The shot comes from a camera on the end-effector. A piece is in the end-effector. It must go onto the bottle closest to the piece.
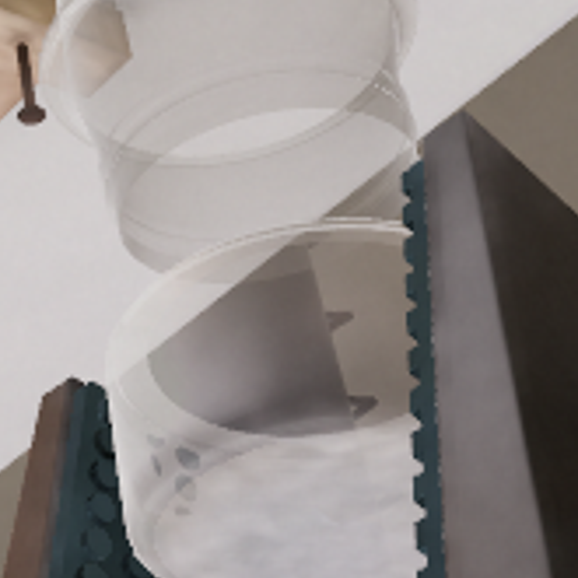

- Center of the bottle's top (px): [265, 178]
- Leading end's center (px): [319, 347]
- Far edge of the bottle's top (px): [286, 255]
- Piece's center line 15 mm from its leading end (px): [337, 478]
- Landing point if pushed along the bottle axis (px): [274, 174]
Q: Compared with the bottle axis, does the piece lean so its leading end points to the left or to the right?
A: Right
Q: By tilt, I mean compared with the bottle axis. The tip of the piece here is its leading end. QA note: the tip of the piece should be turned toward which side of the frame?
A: Left
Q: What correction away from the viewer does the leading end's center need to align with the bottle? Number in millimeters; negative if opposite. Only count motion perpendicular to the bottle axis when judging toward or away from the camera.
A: 0.3
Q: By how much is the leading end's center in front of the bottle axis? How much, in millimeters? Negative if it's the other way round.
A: 0.3
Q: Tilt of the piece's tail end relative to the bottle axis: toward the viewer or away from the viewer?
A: Toward
